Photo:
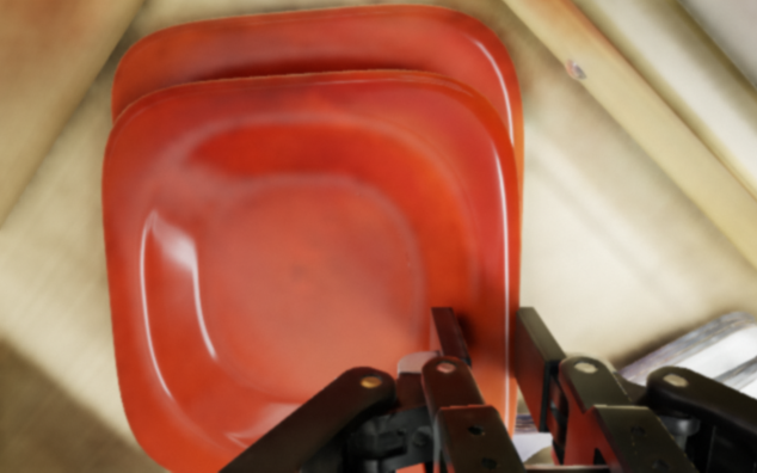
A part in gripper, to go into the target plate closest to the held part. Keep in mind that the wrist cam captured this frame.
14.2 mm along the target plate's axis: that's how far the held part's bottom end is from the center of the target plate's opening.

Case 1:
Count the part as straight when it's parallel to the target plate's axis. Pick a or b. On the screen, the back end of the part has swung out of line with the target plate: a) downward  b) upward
b

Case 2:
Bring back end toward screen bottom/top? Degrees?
Toward screen bottom, 12°

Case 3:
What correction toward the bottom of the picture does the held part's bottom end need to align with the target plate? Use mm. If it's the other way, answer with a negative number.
-17.6

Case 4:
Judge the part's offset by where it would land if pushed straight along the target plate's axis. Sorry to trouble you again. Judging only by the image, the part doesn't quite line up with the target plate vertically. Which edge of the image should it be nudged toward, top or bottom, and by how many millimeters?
Top, 17.6 mm

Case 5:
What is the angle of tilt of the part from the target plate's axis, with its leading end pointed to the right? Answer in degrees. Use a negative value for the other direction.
+3

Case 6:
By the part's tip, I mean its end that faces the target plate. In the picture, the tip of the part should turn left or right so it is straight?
left
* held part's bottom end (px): (308, 289)
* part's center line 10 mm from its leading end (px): (298, 296)
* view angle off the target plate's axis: 25 degrees
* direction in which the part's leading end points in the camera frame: [0.21, -0.13, 0.97]
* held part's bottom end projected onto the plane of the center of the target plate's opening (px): (318, 274)
